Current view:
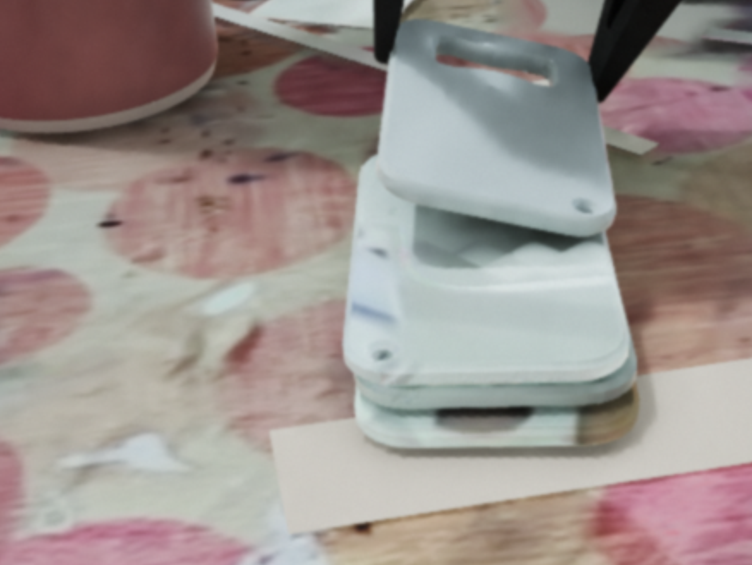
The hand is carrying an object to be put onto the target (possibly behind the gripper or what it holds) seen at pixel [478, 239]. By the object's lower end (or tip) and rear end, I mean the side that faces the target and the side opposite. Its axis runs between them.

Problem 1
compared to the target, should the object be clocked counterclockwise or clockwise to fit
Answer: counterclockwise
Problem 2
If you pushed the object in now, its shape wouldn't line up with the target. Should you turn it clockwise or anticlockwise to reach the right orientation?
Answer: Turn it anticlockwise.
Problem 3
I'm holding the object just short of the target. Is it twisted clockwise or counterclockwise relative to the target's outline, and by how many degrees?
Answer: Clockwise, 2 degrees.
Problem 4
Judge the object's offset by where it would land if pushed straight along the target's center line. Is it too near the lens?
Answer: No
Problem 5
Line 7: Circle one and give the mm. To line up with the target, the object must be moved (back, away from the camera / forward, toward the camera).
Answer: Forward, toward the camera, 29.9 mm
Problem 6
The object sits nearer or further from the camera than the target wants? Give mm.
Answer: Further, 29.9 mm.
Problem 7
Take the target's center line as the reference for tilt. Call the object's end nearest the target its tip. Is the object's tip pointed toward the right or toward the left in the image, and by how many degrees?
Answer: Toward the left, 14°
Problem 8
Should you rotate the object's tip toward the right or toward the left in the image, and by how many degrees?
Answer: Toward the right, 14°
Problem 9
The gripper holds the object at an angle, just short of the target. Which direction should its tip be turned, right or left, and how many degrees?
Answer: Right, 14 degrees
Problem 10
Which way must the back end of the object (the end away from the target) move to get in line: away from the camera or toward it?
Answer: Away from the camera
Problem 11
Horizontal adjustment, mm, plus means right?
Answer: -2.3 mm
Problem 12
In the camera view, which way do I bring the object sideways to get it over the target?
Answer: To the left
